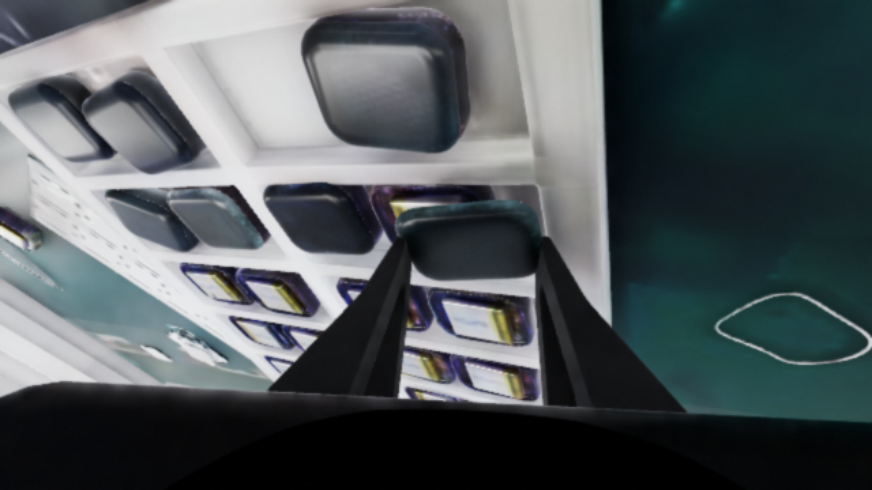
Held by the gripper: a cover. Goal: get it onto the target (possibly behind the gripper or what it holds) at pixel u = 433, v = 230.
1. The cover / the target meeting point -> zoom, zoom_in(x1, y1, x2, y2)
zoom_in(320, 110, 640, 430)
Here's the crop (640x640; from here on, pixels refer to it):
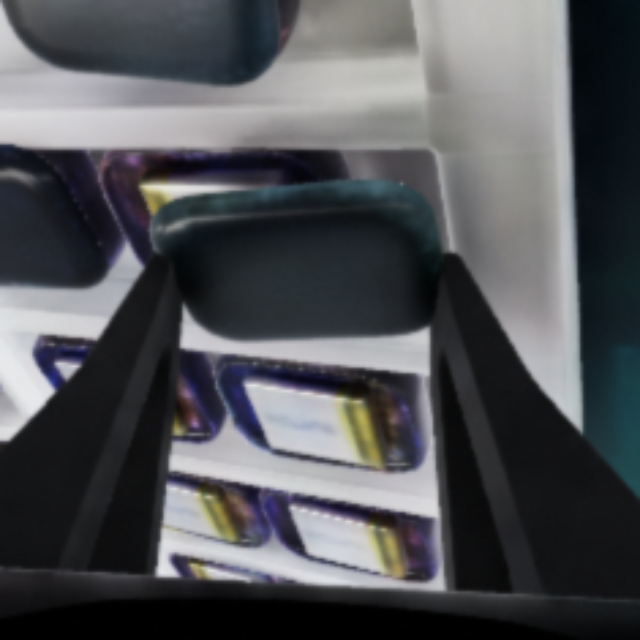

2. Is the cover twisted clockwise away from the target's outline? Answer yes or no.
Yes

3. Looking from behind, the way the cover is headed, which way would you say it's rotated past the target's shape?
Clockwise.

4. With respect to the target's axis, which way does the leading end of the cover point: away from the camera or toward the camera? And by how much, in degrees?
0°

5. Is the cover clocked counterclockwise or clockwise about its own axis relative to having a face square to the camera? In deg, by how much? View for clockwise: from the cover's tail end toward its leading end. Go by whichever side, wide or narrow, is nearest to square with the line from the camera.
counterclockwise, 16°

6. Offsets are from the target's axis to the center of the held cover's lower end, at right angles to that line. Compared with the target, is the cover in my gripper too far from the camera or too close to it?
It's too close to the camera.

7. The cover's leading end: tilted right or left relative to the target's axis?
left

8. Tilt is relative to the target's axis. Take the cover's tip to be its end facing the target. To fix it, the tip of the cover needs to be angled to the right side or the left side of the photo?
It needs to be angled to the right side.
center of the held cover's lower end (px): (300, 265)
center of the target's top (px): (226, 239)
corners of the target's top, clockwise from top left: (133, 183), (281, 183), (317, 294), (181, 286)
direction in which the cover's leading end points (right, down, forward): [0.13, -0.79, 0.60]
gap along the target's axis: 8.6 mm
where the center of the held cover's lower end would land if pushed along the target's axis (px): (315, 230)
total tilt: 13°
